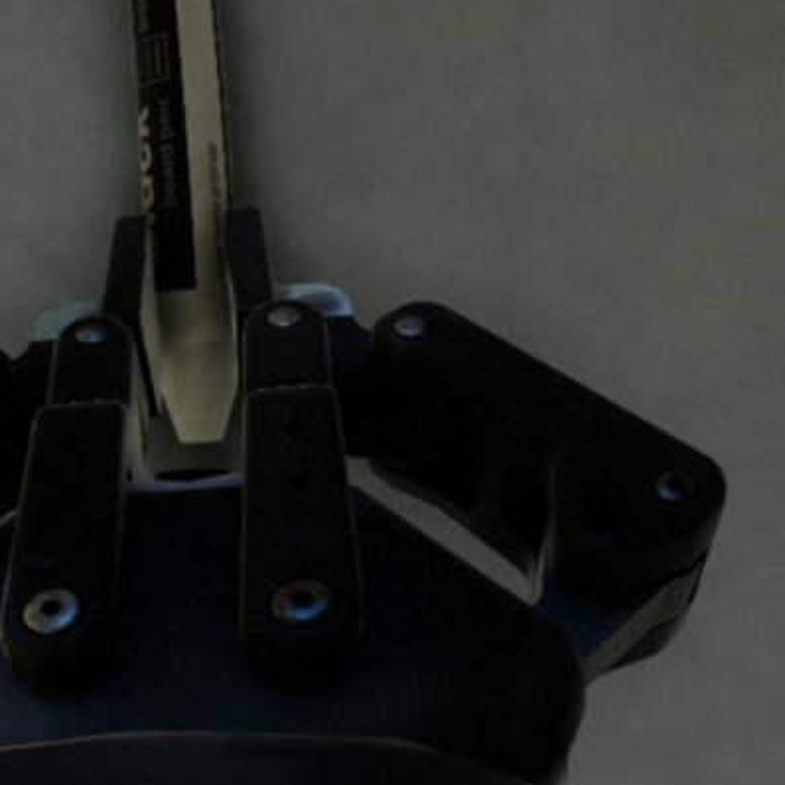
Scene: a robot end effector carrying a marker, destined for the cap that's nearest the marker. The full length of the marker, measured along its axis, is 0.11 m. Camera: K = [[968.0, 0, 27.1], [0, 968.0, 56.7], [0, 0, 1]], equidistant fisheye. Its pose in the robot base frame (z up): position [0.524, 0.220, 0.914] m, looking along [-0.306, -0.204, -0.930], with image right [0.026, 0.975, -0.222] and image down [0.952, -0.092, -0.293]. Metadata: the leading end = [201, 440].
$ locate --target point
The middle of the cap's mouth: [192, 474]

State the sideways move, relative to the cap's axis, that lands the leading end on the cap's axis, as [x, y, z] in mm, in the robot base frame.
[0.0, -2.0, -1.9]

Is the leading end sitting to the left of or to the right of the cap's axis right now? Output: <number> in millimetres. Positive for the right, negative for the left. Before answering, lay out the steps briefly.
Leading end at [201, 440], cap at [192, 474]
Gap along the axis ≈ 6.8 mm
Pushed straight in, it lands at [202, 475]
Its miss has a component of 9.8 px to the right
Scale that way ≈ 5.29 px/mm
Offset = 9.8 / 5.29 = 1.9 mm
So: 1.9

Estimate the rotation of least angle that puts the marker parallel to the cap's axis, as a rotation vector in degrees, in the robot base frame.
[0, 0, 0]

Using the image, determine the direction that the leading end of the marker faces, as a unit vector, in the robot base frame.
[1.00, 0.01, 0.01]
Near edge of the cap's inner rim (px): [192, 479]
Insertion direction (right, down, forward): [0.03, 0.95, -0.31]
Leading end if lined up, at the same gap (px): [191, 440]
